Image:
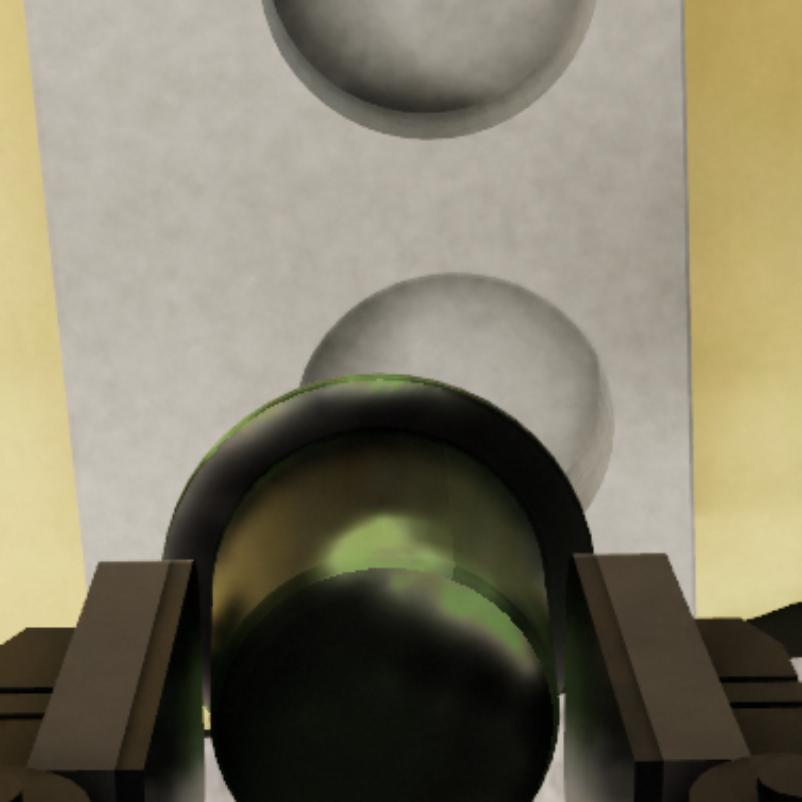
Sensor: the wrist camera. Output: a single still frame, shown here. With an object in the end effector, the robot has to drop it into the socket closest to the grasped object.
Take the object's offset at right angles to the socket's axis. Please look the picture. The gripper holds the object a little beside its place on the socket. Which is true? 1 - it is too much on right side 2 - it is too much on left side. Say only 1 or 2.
2
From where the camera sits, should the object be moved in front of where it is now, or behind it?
behind
